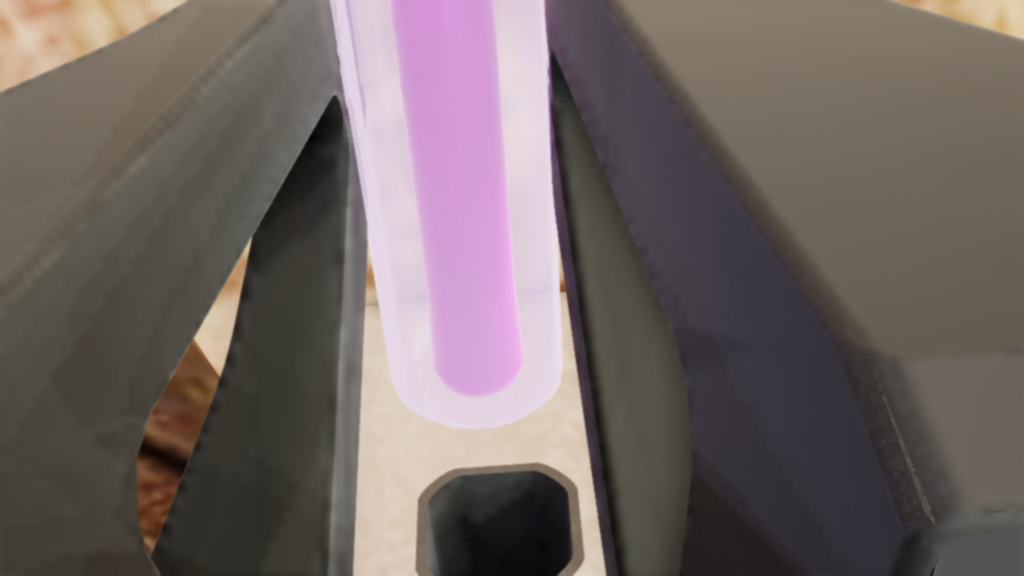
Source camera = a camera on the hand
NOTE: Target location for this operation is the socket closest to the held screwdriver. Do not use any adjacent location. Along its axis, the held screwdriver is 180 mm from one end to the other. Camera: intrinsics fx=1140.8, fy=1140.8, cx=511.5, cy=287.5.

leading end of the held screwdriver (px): (481,384)
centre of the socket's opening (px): (498,527)
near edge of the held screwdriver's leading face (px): (487,439)
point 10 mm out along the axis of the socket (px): (492,471)
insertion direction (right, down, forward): [0.07, 0.77, 0.63]
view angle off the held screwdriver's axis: 47°
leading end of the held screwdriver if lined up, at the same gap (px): (478,351)

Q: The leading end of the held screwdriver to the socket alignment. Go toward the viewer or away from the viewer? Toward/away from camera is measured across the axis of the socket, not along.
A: away

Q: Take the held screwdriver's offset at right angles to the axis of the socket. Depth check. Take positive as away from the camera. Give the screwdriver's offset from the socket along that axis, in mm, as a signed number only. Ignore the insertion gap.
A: -4.9

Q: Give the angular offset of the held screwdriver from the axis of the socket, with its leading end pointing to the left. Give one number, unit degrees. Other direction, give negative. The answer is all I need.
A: 1

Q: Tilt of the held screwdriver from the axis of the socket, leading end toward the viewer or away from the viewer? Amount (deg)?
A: toward, 1°
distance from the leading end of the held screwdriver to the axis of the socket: 4.9 mm
